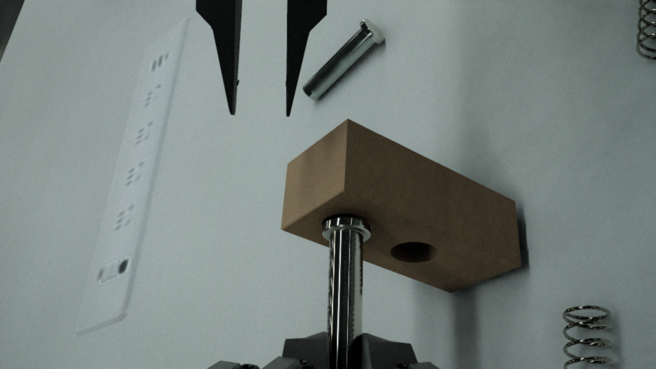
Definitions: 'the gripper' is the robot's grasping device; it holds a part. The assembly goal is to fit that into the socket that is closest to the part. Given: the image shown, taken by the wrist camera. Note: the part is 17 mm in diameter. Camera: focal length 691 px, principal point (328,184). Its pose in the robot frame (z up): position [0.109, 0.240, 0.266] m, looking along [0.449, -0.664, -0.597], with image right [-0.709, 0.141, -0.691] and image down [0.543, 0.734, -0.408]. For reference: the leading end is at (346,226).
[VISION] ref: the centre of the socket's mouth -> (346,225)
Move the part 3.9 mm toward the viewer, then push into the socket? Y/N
No. That move goes the wrong way. Tilt the part's tail end 3.5 degrees toward the viewer, pivoting on its leading end. Shift the part 3.9 mm away from the viewer. Then push it straight in.

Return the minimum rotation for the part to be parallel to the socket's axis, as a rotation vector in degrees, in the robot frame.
[3, -1, 1]

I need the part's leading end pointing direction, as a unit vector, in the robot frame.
[-0.29, -0.95, 0.06]

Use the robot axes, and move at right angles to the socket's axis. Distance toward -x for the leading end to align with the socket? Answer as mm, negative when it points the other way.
-2.6

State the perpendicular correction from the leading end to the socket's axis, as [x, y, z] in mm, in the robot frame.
[2.6, -0.7, -2.8]

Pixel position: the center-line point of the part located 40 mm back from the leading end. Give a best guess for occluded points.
(344,338)

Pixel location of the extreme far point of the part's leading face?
(346,236)

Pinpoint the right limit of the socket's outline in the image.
(371,226)

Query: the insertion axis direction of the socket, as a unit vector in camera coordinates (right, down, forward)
[0.06, -0.85, 0.52]

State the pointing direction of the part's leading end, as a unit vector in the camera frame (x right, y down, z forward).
[0.03, -0.88, 0.46]

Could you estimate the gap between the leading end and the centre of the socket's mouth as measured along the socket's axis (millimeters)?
2.4 mm

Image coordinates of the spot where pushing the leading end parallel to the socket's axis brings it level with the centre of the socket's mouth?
(346,220)
